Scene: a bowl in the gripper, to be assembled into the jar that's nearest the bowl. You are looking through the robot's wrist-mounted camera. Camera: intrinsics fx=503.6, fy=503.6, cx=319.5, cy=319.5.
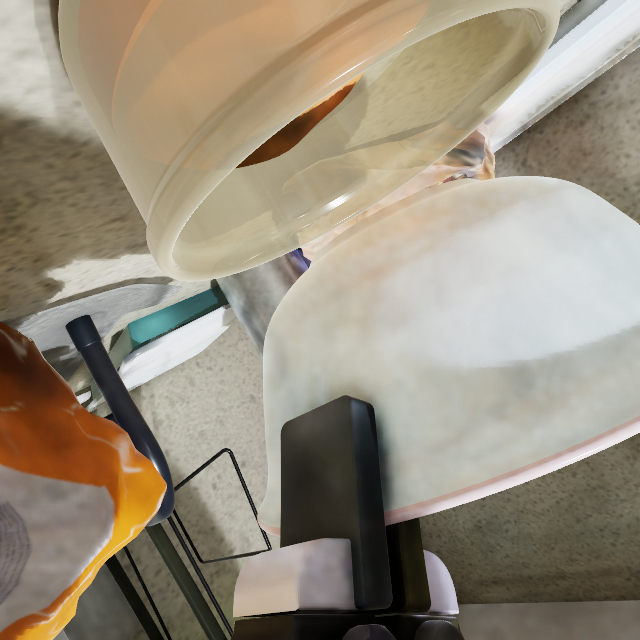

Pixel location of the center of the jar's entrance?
(355, 173)

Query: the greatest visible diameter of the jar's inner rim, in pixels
445 px

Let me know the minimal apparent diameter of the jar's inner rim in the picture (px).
114 px

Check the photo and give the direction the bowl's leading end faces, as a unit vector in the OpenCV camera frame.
[-0.41, -0.91, 0.11]

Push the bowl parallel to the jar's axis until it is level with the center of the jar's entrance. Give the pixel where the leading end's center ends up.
(375, 199)

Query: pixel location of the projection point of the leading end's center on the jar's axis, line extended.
(379, 213)

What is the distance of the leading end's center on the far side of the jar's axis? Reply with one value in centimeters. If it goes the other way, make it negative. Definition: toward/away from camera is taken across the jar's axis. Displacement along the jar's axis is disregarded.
+4.31

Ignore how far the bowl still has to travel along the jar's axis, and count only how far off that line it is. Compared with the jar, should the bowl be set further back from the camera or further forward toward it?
Further forward

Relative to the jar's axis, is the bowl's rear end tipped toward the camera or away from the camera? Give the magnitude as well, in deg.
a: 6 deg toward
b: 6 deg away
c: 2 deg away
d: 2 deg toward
a
